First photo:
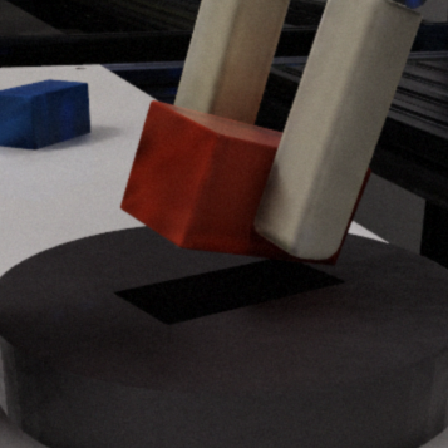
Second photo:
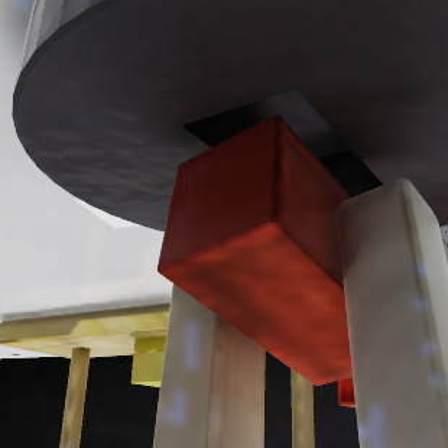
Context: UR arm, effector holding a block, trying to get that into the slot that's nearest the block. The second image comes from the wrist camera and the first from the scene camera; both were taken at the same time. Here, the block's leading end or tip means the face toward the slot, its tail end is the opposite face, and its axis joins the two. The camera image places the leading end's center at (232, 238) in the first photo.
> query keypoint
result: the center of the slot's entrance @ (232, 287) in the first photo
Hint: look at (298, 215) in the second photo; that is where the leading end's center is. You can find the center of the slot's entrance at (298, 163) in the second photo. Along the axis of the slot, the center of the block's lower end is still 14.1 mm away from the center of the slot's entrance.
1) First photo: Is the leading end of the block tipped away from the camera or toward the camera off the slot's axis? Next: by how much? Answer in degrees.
toward, 4°

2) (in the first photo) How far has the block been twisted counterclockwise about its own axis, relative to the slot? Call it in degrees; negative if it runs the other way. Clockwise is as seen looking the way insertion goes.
5

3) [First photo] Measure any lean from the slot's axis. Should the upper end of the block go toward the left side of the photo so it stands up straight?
Yes

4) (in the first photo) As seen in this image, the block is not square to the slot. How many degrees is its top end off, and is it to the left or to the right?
18 degrees, to the right
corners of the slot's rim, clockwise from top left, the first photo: (112, 292), (285, 255), (347, 282), (166, 325)
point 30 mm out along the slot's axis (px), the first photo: (233, 181)
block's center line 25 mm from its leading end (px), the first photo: (262, 151)
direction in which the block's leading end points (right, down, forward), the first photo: [-0.32, 0.87, 0.38]
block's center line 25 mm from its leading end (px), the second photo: (298, 303)
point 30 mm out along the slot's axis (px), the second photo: (301, 278)
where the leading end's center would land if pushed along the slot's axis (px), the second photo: (297, 164)
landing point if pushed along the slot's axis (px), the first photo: (231, 286)

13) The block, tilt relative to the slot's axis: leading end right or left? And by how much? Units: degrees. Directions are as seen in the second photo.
right, 1°
